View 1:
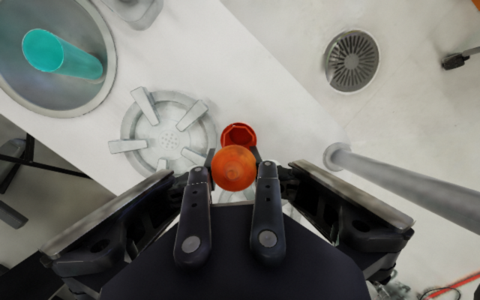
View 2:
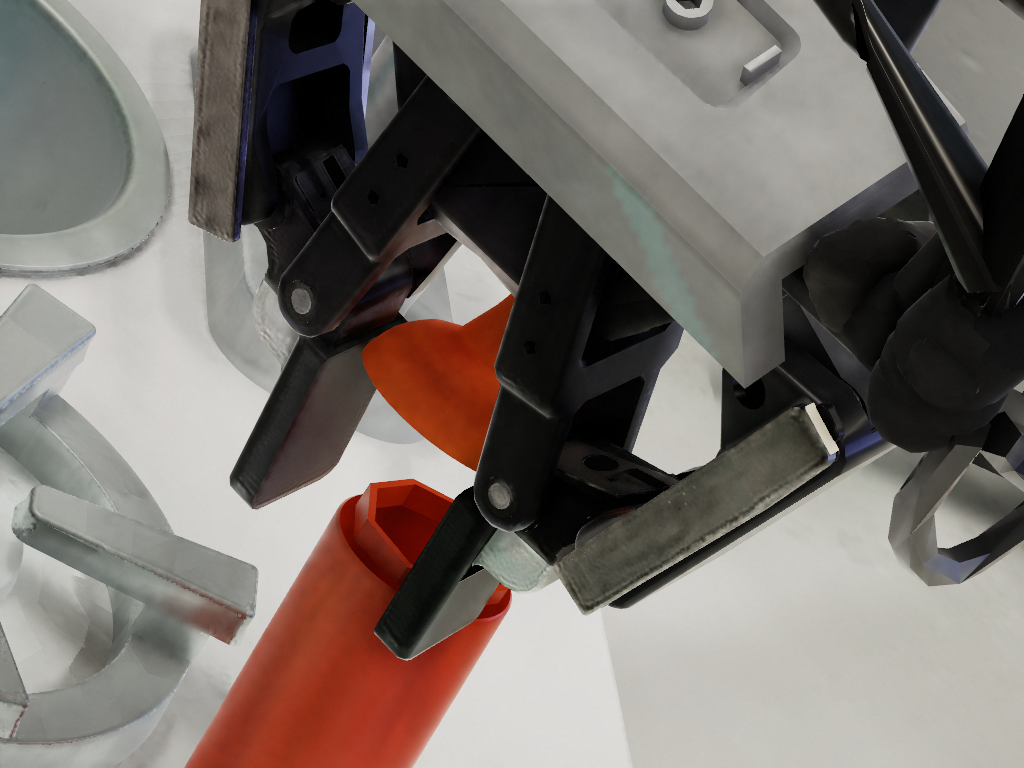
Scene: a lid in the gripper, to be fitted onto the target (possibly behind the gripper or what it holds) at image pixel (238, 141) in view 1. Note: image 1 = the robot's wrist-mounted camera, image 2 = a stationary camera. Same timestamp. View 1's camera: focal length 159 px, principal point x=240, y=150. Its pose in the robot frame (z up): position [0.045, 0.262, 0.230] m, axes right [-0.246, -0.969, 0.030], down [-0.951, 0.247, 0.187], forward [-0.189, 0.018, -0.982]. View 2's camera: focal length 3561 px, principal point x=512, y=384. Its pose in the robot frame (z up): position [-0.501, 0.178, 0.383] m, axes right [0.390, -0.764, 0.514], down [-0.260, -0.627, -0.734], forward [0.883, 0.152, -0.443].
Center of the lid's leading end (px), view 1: x=234, y=168
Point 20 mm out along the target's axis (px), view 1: x=239, y=145
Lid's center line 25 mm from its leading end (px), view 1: x=234, y=173
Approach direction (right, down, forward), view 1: [-0.03, -0.19, 0.98]
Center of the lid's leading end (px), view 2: x=447, y=415
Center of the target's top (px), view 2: x=438, y=536
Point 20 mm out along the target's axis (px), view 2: x=498, y=451
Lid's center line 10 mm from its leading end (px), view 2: x=484, y=371
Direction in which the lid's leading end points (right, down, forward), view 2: [-0.61, 0.73, 0.30]
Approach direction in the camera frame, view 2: [-0.51, 0.73, 0.44]
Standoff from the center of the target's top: 26.9 mm
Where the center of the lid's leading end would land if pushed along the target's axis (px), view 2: x=365, y=533
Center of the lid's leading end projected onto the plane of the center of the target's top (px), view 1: x=234, y=159
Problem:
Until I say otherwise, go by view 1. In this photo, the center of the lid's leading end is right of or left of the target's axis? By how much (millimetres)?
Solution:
Left, 4.0 mm
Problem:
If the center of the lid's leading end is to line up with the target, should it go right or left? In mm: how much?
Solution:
Right, 4.0 mm
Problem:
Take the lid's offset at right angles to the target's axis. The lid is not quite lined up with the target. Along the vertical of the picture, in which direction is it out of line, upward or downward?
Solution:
Downward
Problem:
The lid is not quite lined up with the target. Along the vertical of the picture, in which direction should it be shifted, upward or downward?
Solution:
Upward
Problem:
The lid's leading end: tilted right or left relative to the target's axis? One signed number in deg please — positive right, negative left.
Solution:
-1
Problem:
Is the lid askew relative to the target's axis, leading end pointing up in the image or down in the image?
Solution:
Down
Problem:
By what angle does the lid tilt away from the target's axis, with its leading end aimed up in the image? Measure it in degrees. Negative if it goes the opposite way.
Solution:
-10
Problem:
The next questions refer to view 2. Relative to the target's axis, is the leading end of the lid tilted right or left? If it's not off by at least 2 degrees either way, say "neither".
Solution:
Left
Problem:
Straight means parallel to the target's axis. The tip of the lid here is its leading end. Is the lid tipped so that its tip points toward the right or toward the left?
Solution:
Its tip points toward the left.
